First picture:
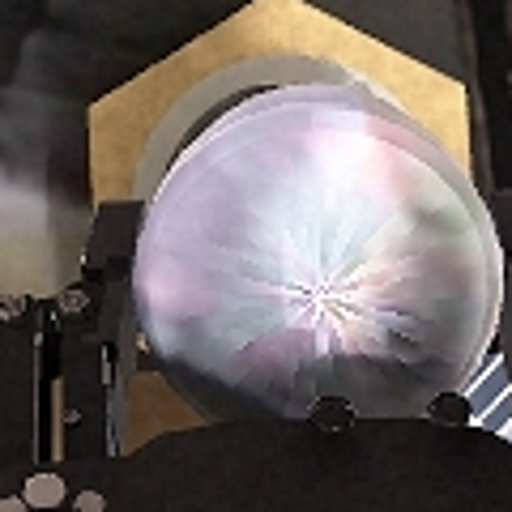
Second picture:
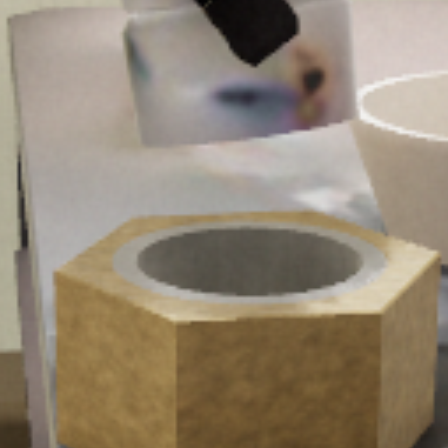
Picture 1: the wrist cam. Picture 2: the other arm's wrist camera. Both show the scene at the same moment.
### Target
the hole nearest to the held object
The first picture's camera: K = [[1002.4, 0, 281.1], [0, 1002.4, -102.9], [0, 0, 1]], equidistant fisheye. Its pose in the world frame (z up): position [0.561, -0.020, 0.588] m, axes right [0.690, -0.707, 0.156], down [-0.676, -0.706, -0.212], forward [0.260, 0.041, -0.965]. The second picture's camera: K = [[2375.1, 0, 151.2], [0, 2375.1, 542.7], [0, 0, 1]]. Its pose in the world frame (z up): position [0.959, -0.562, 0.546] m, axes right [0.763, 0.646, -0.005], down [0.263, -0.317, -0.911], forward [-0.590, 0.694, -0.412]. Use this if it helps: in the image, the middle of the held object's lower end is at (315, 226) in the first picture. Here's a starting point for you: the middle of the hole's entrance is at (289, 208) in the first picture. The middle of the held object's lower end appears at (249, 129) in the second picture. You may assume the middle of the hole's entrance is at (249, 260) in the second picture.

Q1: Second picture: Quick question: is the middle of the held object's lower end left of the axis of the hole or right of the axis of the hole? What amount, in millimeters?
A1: 0.4 mm left

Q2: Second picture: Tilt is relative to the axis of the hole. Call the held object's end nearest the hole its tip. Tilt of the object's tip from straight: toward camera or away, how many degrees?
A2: Toward, 9°

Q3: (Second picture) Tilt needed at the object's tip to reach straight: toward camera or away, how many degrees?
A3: Away, 9°

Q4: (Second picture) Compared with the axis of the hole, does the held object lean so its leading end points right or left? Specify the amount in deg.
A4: 8° right

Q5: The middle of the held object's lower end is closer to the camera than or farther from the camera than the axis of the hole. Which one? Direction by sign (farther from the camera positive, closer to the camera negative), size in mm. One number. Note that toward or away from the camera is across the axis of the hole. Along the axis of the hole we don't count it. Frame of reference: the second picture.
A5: 0.6
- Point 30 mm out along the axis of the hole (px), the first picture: (312, 221)
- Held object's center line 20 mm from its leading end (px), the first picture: (316, 250)
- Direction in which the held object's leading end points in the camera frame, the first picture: [0.02, 0.10, 0.99]
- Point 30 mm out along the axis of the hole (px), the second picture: (250, 153)
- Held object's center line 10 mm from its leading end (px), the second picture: (244, 92)
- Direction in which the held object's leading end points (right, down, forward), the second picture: [0.13, 0.96, 0.25]
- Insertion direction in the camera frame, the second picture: [0.00, 0.91, 0.41]
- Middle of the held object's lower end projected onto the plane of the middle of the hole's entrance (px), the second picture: (247, 259)
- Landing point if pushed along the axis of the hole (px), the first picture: (286, 210)
